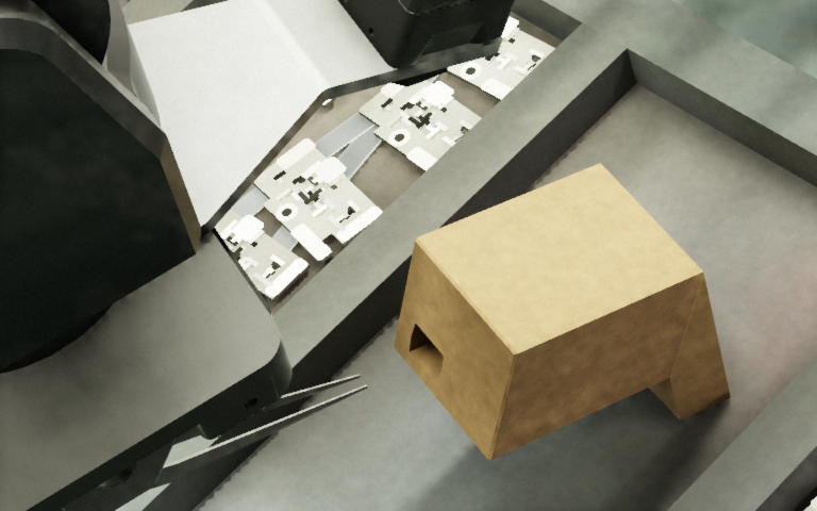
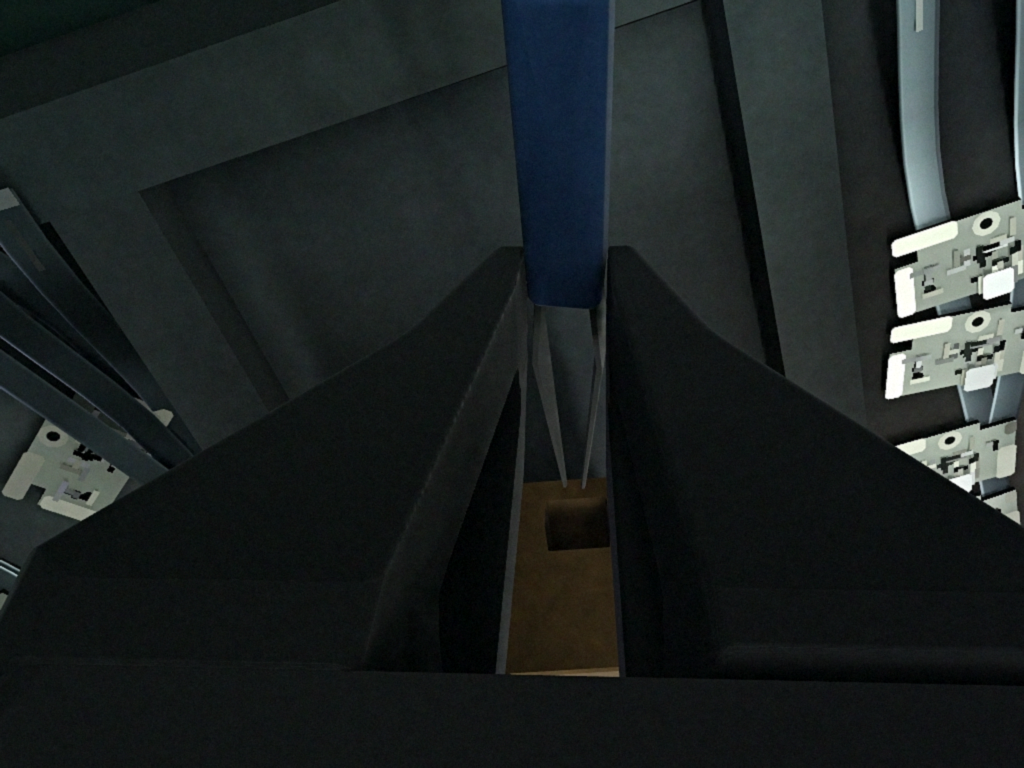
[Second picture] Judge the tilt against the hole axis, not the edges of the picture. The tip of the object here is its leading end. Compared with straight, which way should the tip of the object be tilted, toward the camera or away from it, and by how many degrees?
Toward the camera, 2°

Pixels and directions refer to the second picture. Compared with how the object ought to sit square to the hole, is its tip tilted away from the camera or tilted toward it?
Away from the camera

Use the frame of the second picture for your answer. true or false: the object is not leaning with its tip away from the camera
false

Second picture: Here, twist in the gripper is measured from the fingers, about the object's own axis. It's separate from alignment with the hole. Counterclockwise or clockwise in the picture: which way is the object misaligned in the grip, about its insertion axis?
clockwise

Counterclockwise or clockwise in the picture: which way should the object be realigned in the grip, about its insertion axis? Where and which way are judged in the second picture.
counterclockwise

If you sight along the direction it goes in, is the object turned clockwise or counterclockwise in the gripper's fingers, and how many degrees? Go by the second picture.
Clockwise, 5 degrees

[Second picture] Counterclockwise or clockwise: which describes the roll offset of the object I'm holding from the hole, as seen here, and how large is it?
Clockwise, 9°.

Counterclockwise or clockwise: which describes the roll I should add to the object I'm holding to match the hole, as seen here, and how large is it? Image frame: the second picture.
Counterclockwise, 9°.

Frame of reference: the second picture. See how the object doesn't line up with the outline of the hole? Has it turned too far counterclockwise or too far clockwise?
clockwise
